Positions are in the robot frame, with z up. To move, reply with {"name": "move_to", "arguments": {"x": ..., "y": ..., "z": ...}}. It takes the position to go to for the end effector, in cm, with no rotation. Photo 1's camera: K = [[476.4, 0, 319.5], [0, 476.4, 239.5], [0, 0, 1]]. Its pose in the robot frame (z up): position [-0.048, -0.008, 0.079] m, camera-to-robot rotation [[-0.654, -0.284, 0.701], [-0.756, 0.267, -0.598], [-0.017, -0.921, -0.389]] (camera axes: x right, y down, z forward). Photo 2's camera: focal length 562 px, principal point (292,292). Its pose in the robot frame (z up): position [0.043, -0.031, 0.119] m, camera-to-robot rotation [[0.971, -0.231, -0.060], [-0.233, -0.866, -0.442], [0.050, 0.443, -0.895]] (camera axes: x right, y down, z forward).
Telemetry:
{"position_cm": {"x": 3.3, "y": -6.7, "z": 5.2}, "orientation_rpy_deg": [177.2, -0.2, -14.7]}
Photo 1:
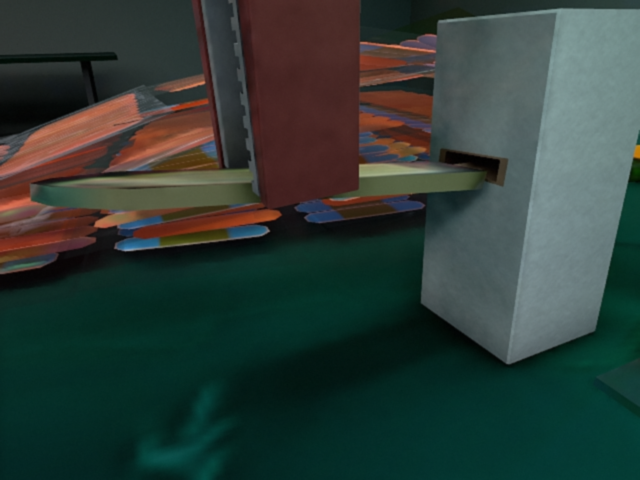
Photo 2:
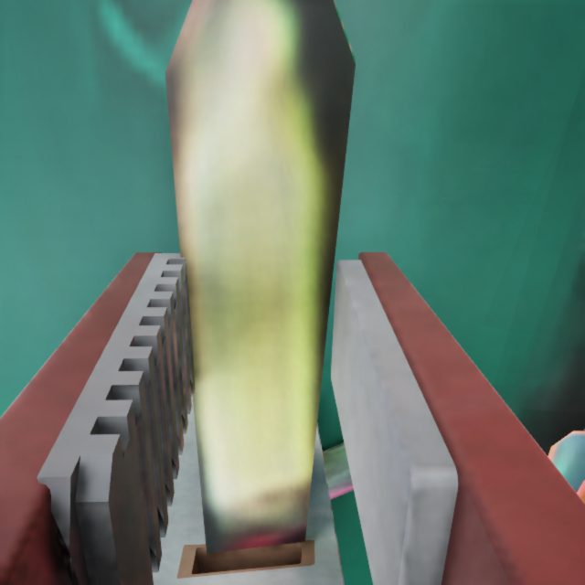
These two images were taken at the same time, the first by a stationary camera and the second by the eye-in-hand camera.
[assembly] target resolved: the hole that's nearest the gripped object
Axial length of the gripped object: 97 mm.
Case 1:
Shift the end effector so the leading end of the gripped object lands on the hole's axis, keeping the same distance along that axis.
{"name": "move_to", "arguments": {"x": 3.1, "y": -6.7, "z": 5.5}}
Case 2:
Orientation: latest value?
[177.2, -0.2, -14.7]
